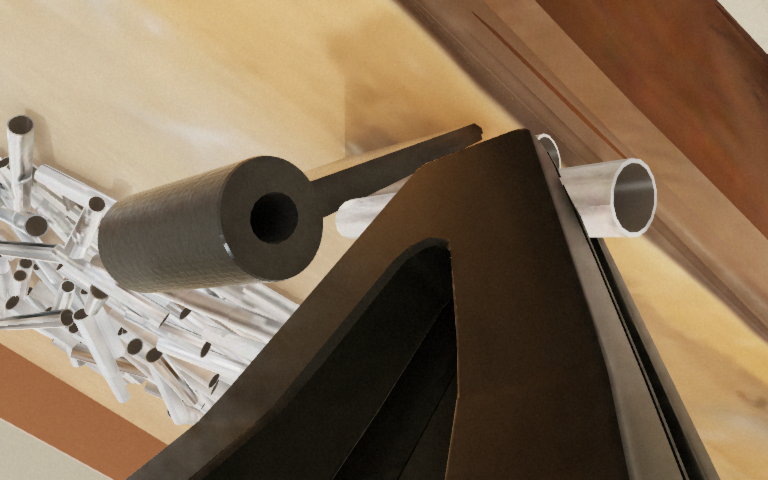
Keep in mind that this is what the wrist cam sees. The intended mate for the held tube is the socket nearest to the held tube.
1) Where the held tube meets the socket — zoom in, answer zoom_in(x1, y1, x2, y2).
zoom_in(210, 120, 410, 320)
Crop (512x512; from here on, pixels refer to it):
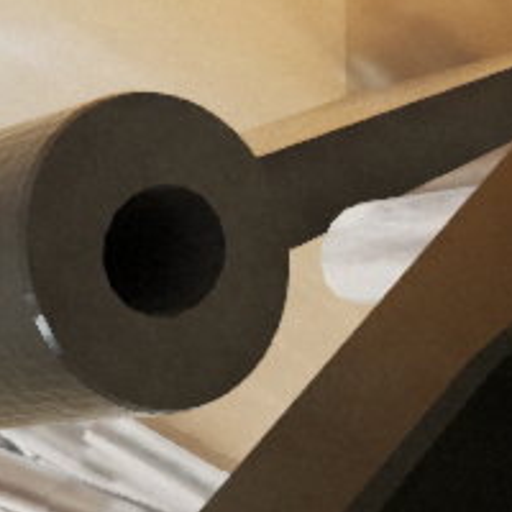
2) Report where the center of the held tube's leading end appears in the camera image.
(366, 253)
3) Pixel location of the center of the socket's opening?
(165, 250)
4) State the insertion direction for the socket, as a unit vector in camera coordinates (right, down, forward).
[-0.70, 0.09, 0.70]
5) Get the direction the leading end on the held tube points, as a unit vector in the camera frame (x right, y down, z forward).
[-0.66, 0.03, 0.75]
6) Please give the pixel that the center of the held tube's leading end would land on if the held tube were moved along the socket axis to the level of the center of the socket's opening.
(212, 279)
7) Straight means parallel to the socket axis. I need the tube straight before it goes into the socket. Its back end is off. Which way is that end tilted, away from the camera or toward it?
Toward the camera.
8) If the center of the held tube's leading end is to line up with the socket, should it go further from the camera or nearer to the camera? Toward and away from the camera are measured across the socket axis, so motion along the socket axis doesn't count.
Nearer
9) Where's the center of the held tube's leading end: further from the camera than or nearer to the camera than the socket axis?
Further
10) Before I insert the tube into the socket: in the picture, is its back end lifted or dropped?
Dropped
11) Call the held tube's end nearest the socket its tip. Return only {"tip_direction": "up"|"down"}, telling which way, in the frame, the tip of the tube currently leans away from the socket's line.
{"tip_direction": "up"}
